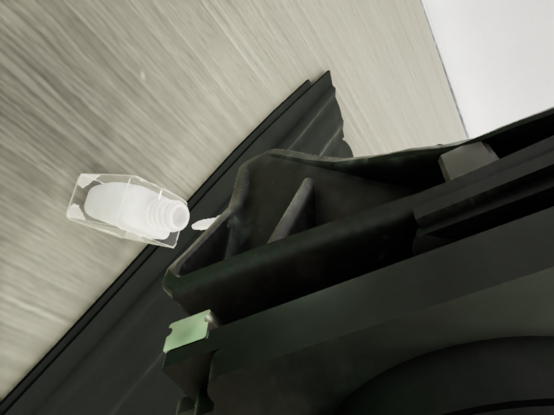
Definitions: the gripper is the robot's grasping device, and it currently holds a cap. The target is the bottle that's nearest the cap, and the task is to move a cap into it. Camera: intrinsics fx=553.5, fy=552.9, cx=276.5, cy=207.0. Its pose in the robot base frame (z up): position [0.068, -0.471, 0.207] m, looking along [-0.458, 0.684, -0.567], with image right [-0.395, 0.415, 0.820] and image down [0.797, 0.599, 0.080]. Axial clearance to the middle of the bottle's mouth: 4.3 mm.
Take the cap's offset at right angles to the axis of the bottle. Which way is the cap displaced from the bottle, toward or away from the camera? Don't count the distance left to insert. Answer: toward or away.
away

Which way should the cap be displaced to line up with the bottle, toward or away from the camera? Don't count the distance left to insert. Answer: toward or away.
toward

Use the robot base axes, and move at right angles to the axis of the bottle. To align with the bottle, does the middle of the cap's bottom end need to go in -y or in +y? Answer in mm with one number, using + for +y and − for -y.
-4.3

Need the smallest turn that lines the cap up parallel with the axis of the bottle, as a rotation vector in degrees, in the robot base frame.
[-7, 13, 0]

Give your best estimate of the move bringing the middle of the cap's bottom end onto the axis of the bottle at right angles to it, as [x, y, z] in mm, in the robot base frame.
[-0.8, -4.3, 0.0]

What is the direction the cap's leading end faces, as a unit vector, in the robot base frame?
[0.23, 0.12, -0.97]

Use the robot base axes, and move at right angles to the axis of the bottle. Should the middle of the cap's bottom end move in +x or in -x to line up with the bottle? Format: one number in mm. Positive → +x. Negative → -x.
-0.8

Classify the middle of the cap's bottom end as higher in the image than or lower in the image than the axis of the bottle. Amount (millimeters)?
Lower, 2.9 mm

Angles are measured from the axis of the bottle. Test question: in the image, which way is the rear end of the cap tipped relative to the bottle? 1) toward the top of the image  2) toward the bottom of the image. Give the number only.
1

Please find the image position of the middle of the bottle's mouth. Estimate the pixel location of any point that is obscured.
(180, 216)

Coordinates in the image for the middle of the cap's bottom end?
(193, 226)

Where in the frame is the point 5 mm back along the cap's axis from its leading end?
(204, 224)

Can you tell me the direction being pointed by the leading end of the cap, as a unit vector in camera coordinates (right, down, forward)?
[-0.84, 0.18, 0.52]

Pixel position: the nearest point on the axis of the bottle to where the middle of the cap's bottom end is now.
(188, 217)

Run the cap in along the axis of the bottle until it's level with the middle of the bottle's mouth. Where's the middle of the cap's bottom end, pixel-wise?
(185, 225)
